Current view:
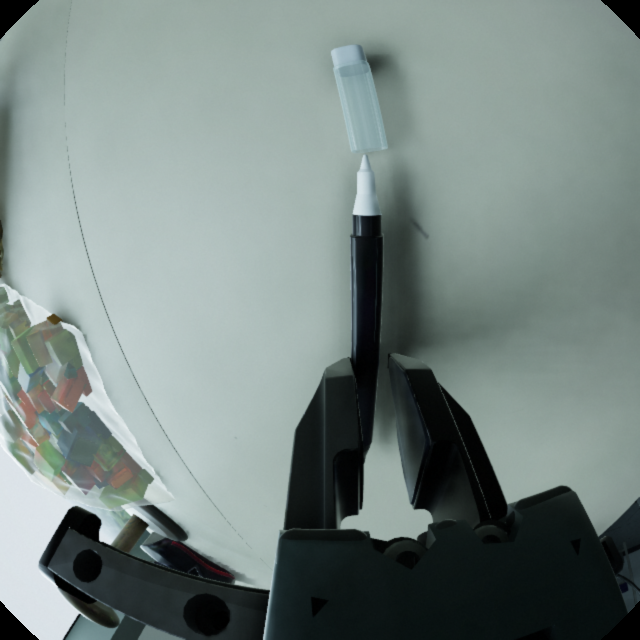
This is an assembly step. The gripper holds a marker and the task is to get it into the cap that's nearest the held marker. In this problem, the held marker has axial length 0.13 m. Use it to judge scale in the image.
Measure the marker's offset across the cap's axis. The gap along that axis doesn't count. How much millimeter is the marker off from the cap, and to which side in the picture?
1.6 mm to the left

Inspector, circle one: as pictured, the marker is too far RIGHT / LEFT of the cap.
Left

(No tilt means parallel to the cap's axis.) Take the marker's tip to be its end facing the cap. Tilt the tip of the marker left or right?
Left

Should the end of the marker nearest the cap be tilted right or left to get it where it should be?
left
